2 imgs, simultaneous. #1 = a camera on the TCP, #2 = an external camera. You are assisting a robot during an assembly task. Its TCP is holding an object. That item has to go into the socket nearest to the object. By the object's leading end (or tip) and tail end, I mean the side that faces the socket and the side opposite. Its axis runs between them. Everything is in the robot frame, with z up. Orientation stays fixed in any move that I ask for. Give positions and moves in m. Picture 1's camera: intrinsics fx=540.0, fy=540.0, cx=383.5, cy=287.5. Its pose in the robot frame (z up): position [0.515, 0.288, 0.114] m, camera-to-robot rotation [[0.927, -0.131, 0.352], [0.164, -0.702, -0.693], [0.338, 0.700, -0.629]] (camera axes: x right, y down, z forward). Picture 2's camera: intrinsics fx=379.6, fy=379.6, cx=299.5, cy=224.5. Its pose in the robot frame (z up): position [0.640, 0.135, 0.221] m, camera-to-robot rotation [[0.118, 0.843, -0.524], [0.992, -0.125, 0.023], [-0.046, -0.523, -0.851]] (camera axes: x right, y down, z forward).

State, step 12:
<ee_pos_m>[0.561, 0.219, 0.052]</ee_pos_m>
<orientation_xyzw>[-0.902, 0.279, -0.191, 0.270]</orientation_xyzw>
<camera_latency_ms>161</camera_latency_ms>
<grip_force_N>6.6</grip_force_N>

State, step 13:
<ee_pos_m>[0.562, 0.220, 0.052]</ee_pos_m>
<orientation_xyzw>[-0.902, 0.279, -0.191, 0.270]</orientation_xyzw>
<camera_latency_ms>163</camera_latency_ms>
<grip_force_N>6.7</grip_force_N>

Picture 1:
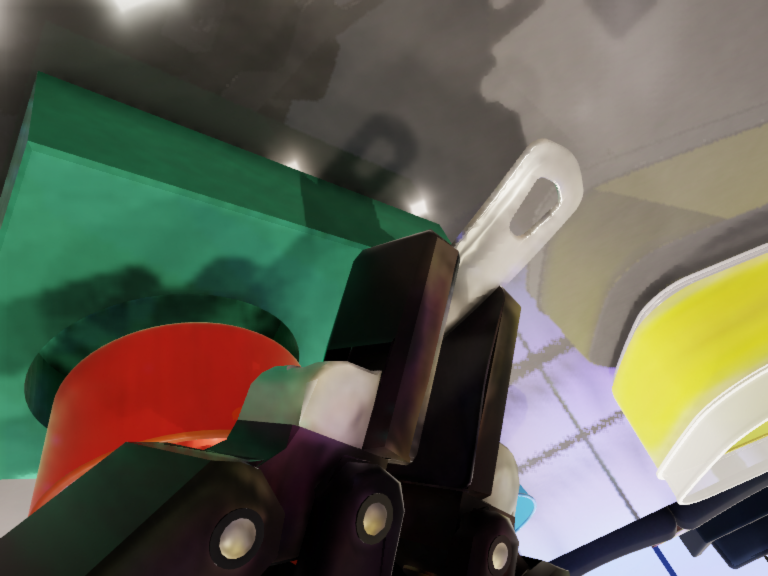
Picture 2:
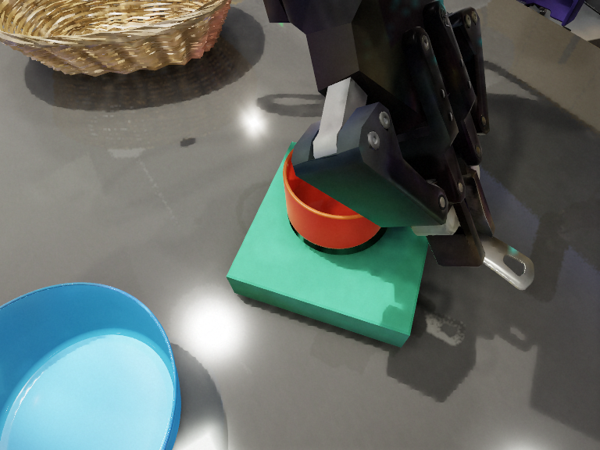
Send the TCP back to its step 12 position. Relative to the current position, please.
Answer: [-0.001, -0.001, 0.000]
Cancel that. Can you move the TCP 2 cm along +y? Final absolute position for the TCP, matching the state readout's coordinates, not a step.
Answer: [0.562, 0.240, 0.052]
